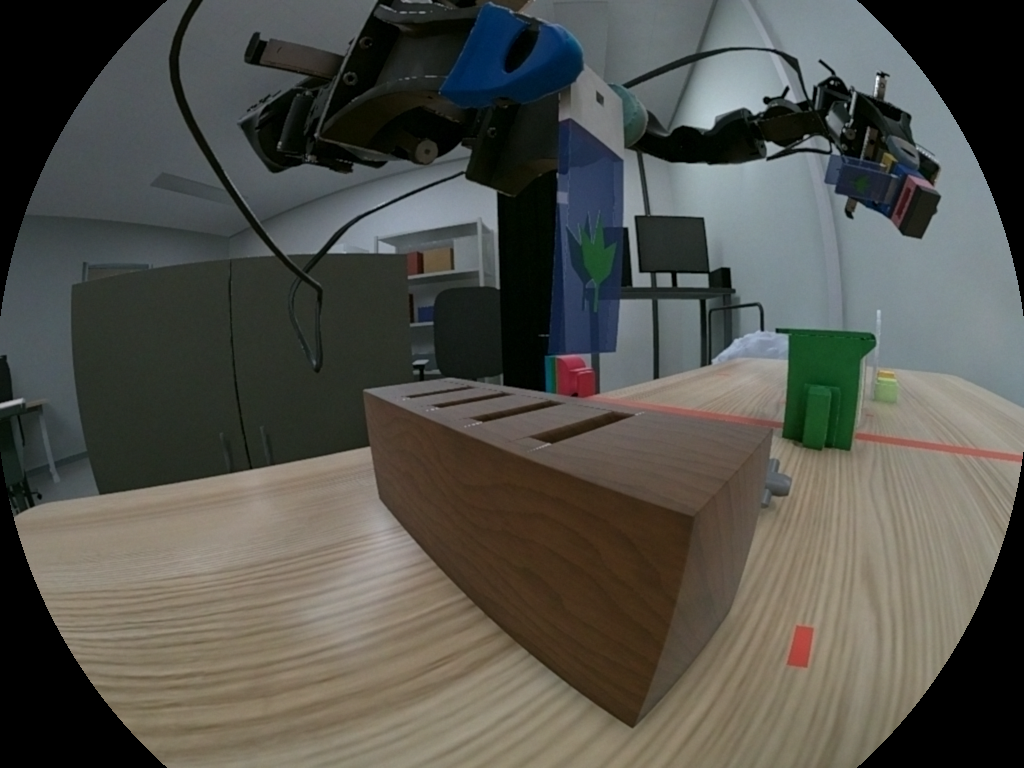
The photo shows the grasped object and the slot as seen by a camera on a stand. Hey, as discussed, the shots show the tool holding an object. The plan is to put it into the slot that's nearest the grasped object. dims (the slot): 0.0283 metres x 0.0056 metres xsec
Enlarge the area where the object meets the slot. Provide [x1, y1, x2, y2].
[400, 0, 980, 580]
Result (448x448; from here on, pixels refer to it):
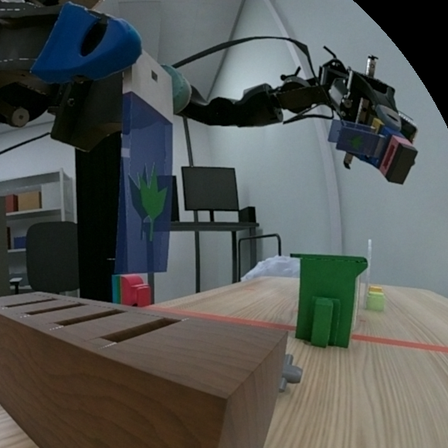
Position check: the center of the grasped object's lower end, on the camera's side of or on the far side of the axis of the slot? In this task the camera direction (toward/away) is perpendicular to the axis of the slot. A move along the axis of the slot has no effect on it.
far side
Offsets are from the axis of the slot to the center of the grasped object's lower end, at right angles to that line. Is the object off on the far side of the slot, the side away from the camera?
Yes
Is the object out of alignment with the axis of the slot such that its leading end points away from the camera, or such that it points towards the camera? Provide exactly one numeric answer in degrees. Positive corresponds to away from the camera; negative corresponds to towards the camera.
1
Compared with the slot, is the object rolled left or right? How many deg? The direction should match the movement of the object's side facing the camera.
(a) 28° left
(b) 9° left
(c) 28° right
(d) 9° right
d
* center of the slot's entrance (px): x=144, y=328
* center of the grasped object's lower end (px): x=143, y=272
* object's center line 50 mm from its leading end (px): x=150, y=119
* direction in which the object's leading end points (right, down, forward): [-0.06, 0.98, 0.19]
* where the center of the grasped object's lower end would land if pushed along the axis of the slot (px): x=144, y=322
